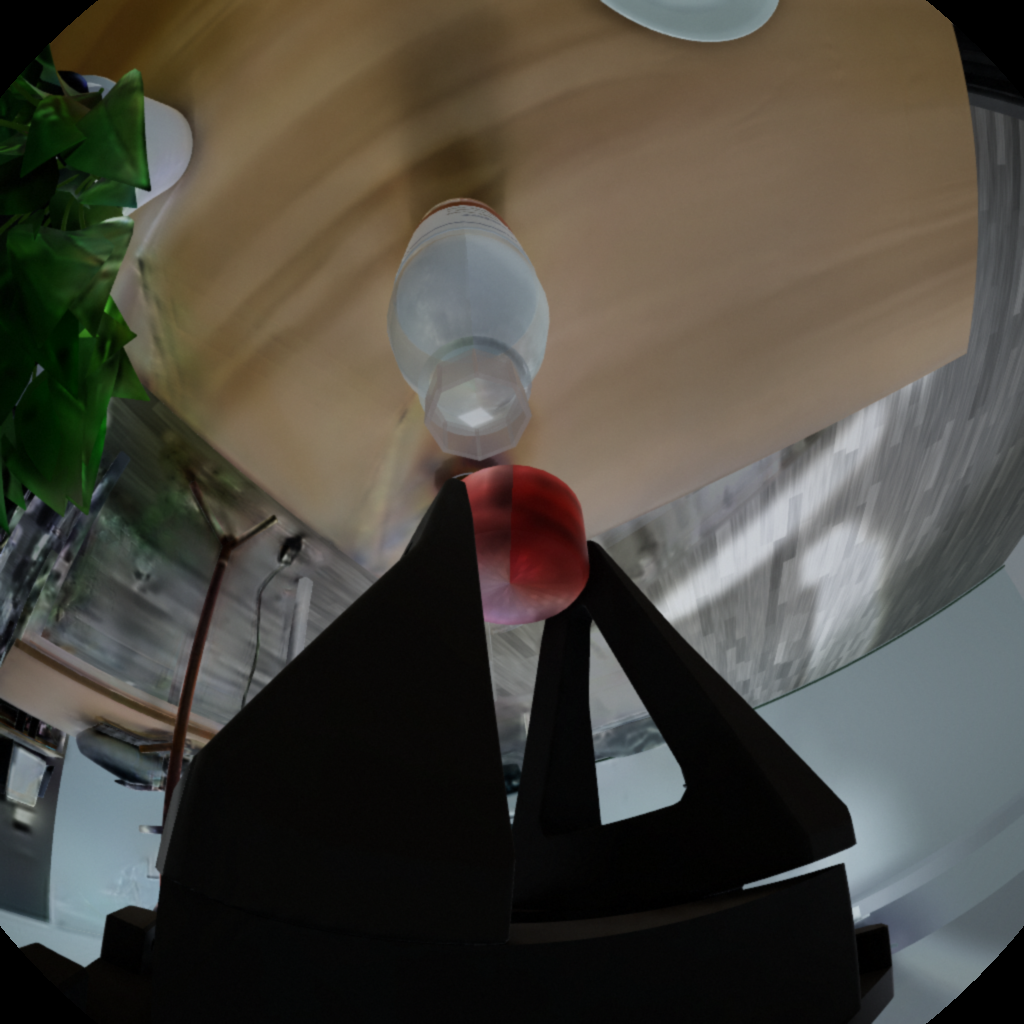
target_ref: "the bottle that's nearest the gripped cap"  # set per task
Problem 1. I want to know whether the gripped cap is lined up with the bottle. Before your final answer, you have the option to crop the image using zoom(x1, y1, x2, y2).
zoom(300, 270, 700, 670)
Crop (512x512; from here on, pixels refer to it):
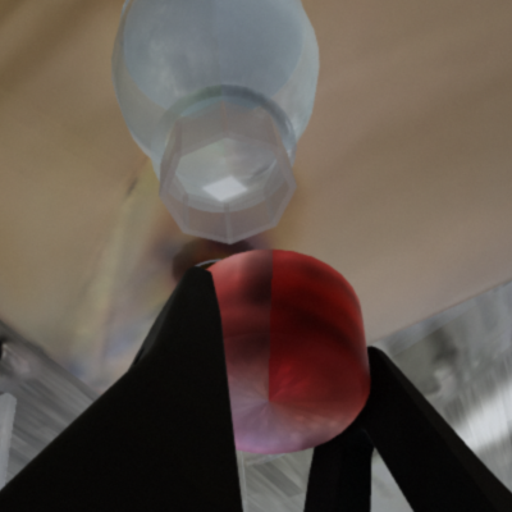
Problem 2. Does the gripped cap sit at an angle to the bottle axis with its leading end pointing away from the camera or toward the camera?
away
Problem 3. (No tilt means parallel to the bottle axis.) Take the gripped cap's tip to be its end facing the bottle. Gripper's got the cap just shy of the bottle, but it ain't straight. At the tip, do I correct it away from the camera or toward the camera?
Toward
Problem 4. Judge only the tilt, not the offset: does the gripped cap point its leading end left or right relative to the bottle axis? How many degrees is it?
right, 8 degrees
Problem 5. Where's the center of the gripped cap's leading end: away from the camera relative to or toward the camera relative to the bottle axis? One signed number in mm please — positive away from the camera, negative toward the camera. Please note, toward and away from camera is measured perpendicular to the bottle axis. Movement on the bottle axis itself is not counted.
10.5
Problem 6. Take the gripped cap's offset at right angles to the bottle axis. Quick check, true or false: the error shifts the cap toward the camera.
False
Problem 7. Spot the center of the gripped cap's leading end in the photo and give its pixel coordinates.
(271,324)
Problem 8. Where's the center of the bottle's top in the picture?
(227,191)
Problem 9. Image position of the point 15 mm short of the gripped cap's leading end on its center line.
(269,390)
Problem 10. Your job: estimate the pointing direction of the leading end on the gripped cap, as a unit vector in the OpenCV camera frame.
[0.02, -0.67, 0.74]
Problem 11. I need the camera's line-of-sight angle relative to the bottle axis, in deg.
35 degrees
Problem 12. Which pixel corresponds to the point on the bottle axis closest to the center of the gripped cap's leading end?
(238,285)
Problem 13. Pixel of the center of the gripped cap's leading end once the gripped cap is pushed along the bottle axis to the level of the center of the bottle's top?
(255,228)
